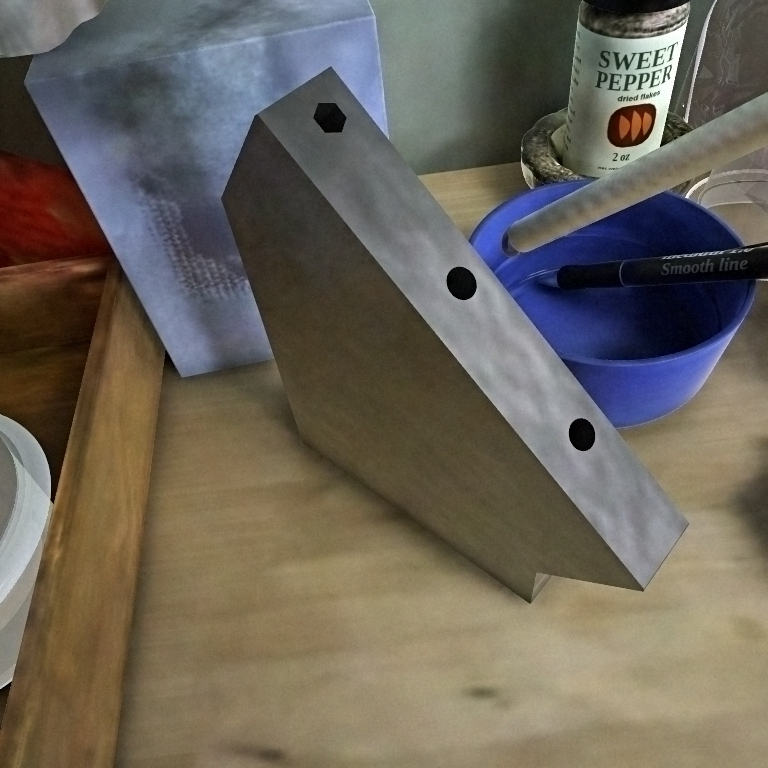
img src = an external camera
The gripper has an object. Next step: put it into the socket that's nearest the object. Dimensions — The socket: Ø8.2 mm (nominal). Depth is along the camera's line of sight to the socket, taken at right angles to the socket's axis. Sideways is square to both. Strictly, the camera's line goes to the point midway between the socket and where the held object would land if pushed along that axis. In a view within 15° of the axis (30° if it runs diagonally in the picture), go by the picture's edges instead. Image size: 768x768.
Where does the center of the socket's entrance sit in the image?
(461, 283)
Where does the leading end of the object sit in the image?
(502, 246)
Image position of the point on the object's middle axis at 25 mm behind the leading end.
(603, 197)
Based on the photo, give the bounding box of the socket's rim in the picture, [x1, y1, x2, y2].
[446, 266, 476, 300]
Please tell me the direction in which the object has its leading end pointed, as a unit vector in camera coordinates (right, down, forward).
[-0.48, 0.13, 0.87]
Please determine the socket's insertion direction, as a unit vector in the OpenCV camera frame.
[-0.39, 0.15, 0.91]
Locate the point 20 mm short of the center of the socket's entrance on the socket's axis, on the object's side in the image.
(509, 255)
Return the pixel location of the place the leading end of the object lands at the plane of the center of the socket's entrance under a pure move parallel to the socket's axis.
(433, 288)
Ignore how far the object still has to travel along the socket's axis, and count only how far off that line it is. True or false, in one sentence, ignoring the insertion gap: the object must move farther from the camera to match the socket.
True, it must move farther from the camera.
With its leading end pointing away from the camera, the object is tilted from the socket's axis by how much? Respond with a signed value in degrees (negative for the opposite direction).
-5
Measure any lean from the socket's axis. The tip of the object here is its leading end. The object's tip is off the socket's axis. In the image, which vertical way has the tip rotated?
Up
